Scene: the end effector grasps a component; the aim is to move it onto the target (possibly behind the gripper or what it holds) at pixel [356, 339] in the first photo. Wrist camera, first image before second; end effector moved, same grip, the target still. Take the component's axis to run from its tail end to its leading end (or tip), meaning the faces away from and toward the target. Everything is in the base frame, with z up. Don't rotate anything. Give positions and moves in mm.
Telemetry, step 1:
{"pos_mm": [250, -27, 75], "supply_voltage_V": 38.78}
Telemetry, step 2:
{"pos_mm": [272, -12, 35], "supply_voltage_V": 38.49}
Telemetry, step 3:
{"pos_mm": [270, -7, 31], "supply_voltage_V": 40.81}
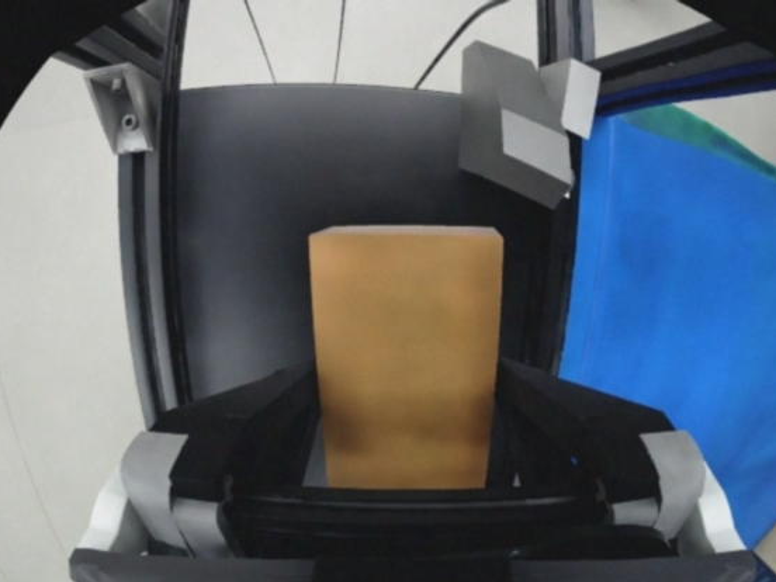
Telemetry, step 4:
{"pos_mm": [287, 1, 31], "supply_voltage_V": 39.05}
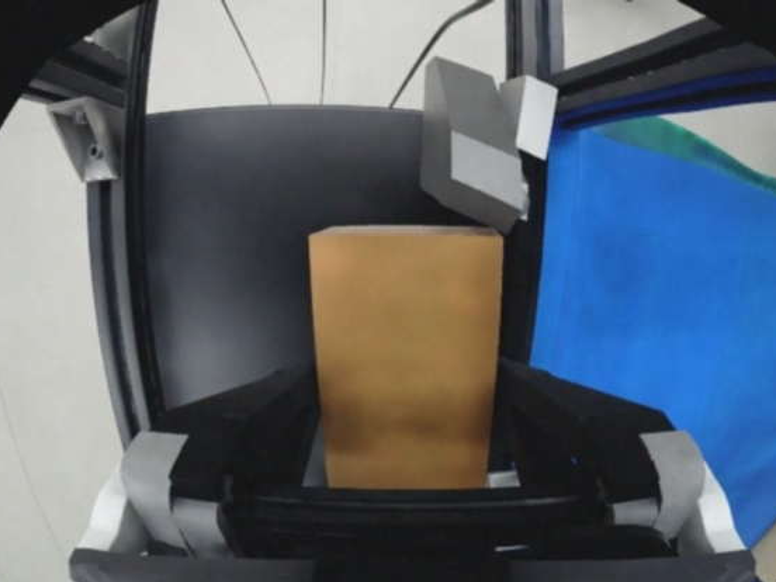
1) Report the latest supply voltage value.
39.05 V
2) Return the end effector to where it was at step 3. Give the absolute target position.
[270, -7, 31]
